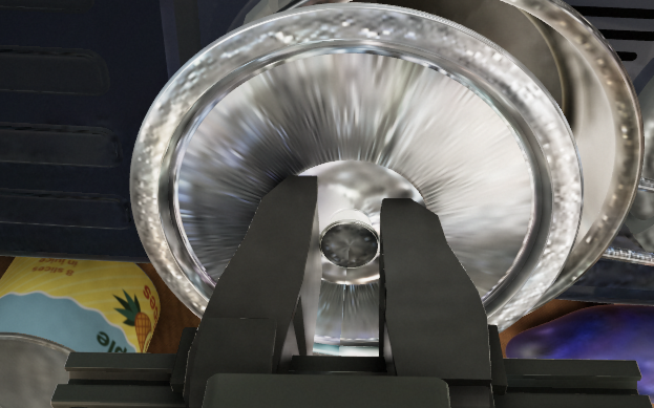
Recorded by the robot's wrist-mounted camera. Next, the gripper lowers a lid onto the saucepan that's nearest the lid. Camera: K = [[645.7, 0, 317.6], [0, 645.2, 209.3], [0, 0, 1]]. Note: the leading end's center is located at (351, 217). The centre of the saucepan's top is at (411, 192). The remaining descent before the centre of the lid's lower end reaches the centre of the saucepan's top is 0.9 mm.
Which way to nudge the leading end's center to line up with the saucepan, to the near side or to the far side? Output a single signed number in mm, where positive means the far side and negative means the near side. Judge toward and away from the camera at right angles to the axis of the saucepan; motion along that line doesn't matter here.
-5.7
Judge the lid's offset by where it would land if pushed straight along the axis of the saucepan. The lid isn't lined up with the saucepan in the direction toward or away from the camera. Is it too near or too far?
Too far
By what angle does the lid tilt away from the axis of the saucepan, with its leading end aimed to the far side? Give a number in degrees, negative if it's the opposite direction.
0
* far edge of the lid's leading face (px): (358, 345)
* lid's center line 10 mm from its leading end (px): (349, 244)
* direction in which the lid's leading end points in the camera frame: [0.07, -0.59, 0.80]
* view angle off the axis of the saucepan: 35°
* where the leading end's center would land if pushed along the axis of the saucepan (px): (351, 214)
